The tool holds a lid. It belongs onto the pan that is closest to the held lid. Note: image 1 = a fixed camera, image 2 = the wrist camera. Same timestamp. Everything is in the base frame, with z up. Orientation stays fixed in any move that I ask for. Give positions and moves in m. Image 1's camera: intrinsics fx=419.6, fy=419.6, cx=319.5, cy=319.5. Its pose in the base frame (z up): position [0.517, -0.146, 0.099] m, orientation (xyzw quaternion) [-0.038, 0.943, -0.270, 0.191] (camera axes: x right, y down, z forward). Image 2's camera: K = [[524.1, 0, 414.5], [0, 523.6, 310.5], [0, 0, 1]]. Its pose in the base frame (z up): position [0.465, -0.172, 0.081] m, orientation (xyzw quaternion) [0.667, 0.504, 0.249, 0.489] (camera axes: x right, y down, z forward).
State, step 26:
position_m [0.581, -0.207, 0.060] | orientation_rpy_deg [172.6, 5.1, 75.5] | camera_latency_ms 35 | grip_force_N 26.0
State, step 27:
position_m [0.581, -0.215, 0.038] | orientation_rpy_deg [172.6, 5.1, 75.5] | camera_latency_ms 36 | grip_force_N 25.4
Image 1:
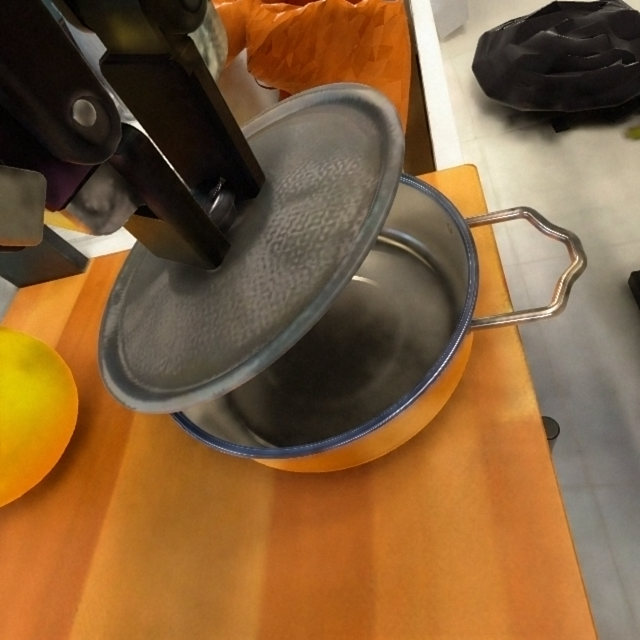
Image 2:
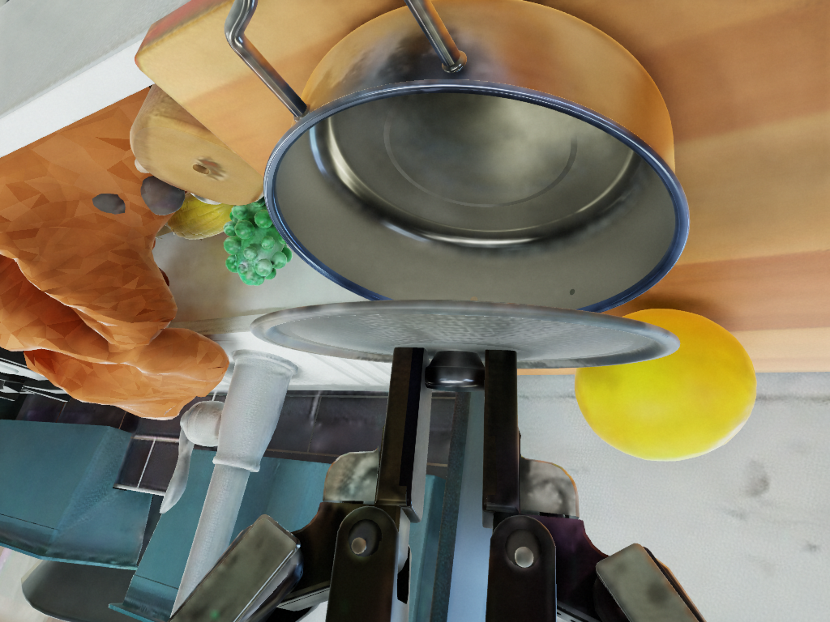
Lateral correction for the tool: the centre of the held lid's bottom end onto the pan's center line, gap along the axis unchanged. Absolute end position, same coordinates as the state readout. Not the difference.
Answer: [0.571, -0.213, 0.038]
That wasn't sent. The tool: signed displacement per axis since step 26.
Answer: [0.000, -0.008, -0.022]
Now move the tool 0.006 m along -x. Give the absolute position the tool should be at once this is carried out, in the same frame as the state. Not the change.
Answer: [0.575, -0.215, 0.038]
